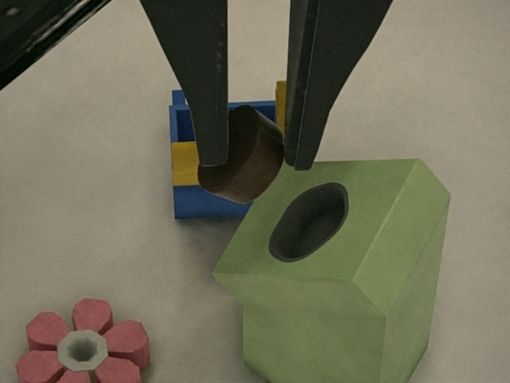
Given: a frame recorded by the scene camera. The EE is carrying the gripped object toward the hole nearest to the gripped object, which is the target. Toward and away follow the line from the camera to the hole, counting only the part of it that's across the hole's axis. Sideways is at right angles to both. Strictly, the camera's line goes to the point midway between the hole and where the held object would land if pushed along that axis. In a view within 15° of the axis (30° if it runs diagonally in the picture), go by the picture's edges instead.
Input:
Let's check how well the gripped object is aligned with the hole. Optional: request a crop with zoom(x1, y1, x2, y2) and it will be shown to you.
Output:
zoom(170, 120, 400, 350)
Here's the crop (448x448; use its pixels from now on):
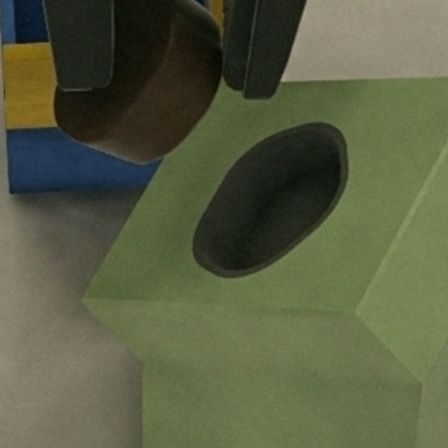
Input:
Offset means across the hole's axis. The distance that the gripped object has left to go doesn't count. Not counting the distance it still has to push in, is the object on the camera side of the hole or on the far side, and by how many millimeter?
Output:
On the camera side, 4.0 mm.
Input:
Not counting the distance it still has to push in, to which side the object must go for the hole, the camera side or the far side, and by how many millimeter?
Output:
To the far side, 4.0 mm.
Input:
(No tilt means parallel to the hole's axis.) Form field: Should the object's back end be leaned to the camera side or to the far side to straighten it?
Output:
The back end should be leaned 2.8° to the far side.
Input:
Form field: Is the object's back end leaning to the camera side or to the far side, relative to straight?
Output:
The back end leans 2.8° to the camera side.
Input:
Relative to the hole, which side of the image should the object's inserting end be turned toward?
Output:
Left
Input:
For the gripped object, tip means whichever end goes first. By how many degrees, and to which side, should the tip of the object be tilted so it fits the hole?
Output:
15.5° to the left
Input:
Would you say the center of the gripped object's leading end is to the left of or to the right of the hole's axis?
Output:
right
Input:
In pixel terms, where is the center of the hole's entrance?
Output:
[271, 199]
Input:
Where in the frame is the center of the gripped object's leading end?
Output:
[189, 98]
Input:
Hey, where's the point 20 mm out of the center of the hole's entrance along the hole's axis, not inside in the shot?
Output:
[199, 121]
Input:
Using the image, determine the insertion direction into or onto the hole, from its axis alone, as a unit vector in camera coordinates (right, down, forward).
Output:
[0.59, 0.62, 0.52]
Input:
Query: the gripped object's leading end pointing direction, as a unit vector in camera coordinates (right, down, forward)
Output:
[0.75, 0.40, 0.53]
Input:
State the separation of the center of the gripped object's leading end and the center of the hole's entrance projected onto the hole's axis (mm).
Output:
26.7 mm
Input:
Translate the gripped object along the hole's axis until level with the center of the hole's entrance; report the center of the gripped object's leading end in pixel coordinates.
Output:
[287, 203]
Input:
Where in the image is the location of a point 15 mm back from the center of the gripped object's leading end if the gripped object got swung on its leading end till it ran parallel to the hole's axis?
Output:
[132, 36]
